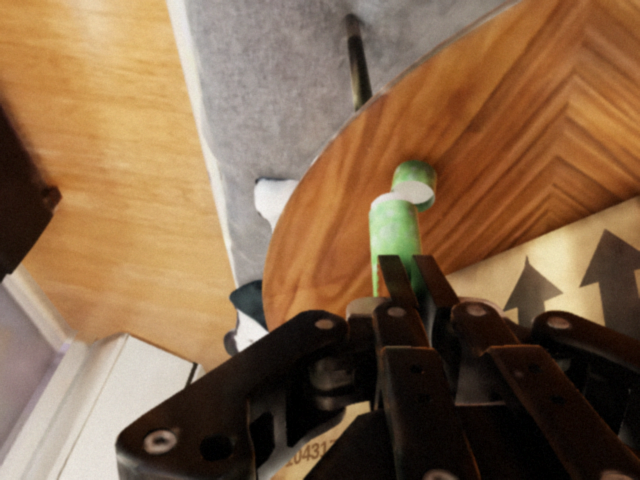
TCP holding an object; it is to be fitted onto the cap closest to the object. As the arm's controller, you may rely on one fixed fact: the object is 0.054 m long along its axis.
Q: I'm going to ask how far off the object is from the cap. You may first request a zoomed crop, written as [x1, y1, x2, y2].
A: [270, 80, 480, 290]
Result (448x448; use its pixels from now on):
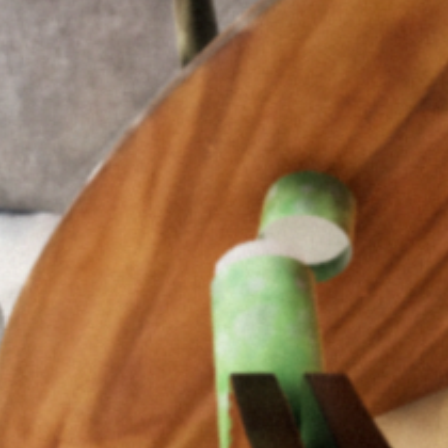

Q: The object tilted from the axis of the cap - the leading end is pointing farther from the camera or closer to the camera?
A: closer

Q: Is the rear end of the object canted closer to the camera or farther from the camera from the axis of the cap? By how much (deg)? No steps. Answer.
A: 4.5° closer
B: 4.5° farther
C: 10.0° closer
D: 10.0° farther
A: D

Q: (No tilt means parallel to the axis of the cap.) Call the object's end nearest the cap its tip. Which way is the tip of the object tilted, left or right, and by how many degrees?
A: Left, 12.6 degrees

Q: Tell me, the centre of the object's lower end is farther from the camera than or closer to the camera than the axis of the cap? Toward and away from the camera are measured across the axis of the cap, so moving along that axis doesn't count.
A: closer
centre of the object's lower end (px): (260, 263)
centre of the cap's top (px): (306, 233)
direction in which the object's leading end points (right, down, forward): [-0.01, -0.86, 0.51]
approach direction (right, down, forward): [0.21, -0.74, 0.64]
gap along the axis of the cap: 20.1 mm
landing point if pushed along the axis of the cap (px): (273, 189)
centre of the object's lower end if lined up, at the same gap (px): (295, 308)
